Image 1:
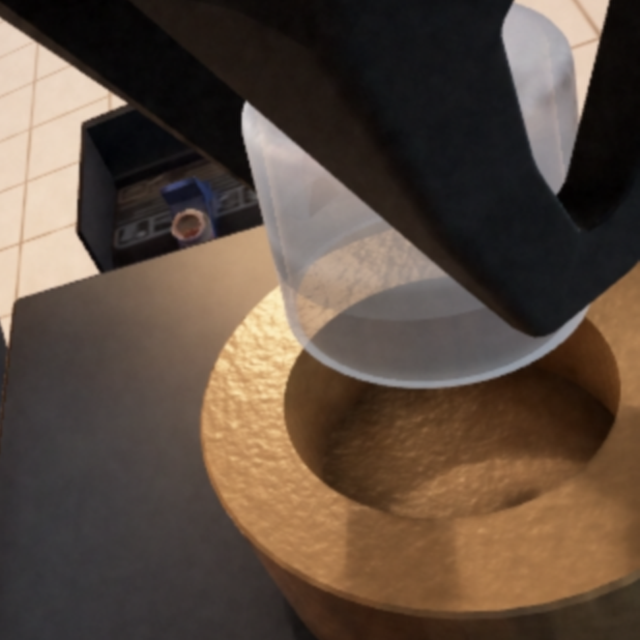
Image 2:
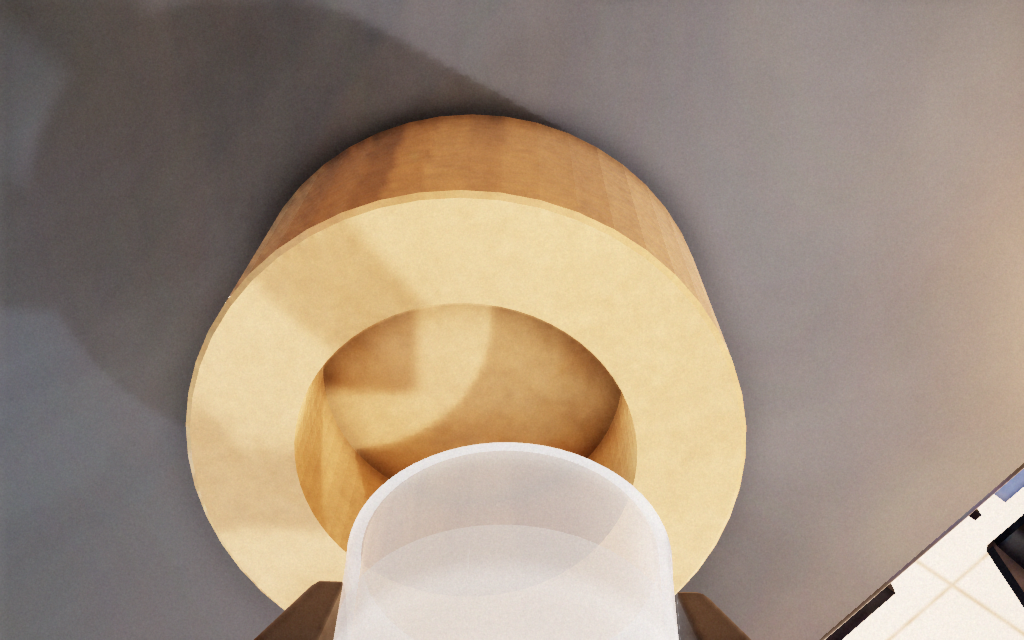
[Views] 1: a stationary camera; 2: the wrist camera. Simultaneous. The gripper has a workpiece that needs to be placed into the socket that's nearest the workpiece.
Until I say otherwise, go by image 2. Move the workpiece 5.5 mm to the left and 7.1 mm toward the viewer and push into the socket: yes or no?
No. Tilt the workpiece's back end 8° toward the viewer, pivoting on its leading end. Then make that move, and push it straight in.
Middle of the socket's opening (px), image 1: (435, 387)
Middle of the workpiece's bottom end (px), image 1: (427, 289)
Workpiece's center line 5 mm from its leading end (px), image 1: (422, 262)
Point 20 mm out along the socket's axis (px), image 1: (399, 293)
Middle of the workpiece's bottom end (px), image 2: (509, 566)
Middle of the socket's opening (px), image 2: (465, 459)
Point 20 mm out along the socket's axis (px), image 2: (456, 568)
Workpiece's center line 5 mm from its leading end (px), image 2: (508, 600)
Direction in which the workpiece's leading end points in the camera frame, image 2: [0.02, -0.54, 0.84]
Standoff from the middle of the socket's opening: 10.0 mm
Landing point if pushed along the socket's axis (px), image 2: (510, 513)
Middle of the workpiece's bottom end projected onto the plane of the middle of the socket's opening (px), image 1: (443, 335)
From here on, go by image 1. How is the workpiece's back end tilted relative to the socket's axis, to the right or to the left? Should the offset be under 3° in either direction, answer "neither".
Right
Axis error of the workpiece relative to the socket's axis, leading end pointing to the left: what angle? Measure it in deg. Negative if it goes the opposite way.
+7
